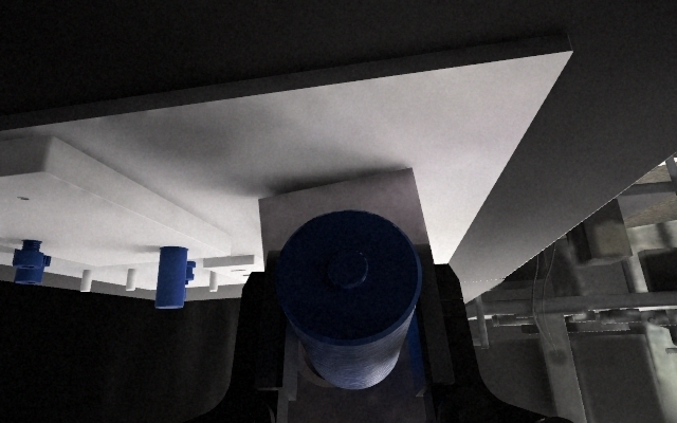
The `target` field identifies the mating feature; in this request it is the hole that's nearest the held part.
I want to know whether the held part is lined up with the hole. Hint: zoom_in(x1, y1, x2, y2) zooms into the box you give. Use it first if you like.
zoom_in(240, 163, 500, 423)
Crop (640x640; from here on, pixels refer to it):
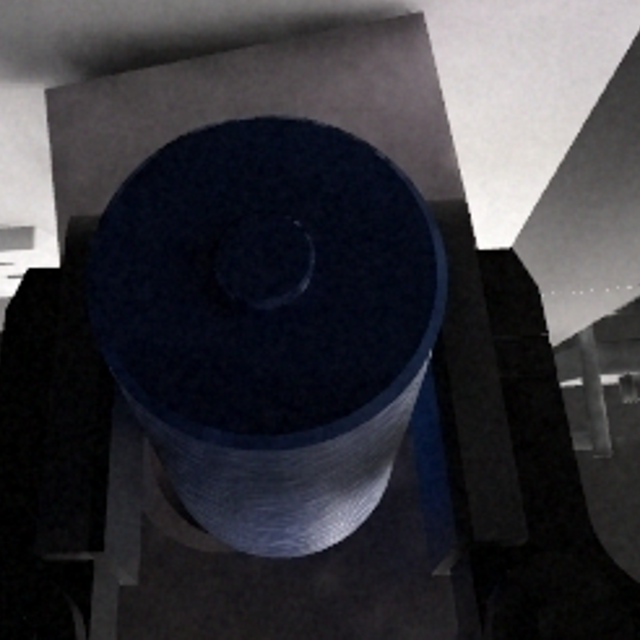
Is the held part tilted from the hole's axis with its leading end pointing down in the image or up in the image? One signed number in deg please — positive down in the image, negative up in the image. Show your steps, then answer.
Leading end at (279, 433)
50 mm back along its center line: (268, 303)
If it were straight, that would be at (208, 440)
The difference has a component of 138.1 px up in the image
At about 10.7 px/mm, that's 138.1 / 10.7 = 12.9 mm
Its tail end leans asin(12.9 / 50) = 15° that way, so its leading end points down in the image
Answer: 15
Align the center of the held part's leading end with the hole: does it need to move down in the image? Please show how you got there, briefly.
Leading end at (279, 433), hole at (220, 441)
Gap along the axis ≈ 21.2 mm
Pushed straight in, it lands at (296, 432)
Its miss has a component of 10.0 px up in the image
Scale that way ≈ 6.39 px/mm
Offset = 10.0 / 6.39 = 1.6 mm
Answer: Yes
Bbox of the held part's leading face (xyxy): [165, 324, 394, 557]
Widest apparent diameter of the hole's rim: 214 px
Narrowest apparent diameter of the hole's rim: 199 px
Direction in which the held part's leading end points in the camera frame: [0.05, 0.54, 0.84]
